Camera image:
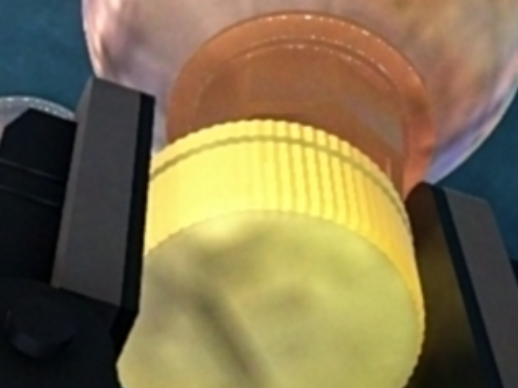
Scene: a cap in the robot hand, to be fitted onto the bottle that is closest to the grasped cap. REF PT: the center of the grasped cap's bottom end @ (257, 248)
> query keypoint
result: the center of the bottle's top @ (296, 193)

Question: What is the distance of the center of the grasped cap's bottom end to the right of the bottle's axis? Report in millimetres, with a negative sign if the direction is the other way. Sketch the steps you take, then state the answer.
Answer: Leading end at (257, 248), bottle at (296, 193)
Gap along the axis ≈ 15.1 mm
Pushed straight on, it lands at (262, 164)
Its miss has a component of 34.6 px left
Scale that way ≈ 9.12 px/mm
Offset = 34.6 / 9.12 = 3.8 mm
Final answer: -3.8

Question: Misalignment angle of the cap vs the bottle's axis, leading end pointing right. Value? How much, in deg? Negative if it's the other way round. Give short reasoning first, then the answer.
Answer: Leading end at (257, 248)
10 mm back along its center line: (263, 312)
If it were straight, that would be at (254, 314)
The difference has a component of 9.0 px right
At about 10.67 px/mm, that's 9.0 / 10.67 = 0.8 mm
Its tail end leans asin(0.8 / 10) = 5° that way, so its leading end points left
Final answer: -5

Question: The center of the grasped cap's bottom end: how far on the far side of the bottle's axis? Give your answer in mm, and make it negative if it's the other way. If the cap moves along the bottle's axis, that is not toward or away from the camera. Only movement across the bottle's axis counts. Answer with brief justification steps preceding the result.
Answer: Leading end at (257, 248), bottle at (296, 193)
Gap along the axis ≈ 15.1 mm
Pushed straight on, it lands at (262, 164)
Its miss has a component of 27.2 px to the near side
Scale that way ≈ 7.54 px/mm
Offset = 27.2 / 7.54 = 3.6 mm
Final answer: -3.6

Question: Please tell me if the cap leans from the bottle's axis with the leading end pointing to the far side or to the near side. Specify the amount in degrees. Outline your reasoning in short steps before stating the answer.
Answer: Leading end at (257, 248)
10 mm back along its center line: (263, 312)
If it were straight, that would be at (254, 314)
The difference has a component of 1.9 px to the near side
At about 8.4 px/mm, that's 1.9 / 8.4 = 0.2 mm
Its tail end leans asin(0.2 / 10) = 1° that way, so its leading end points to the far side
Final answer: far side, 1°

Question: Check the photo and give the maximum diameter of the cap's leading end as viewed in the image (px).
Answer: 303 px

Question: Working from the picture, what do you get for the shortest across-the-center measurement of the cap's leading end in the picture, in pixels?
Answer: 248 px

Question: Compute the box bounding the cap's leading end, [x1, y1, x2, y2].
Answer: [107, 119, 410, 367]

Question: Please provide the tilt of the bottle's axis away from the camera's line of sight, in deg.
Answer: 35°

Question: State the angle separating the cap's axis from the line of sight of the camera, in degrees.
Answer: 36°

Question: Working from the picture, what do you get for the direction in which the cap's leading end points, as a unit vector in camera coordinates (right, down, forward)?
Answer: [0.03, -0.41, 0.91]

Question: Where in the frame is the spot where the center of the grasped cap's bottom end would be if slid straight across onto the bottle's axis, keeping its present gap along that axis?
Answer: (294, 280)

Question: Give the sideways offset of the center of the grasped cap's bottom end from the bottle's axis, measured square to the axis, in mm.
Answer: 5.2 mm
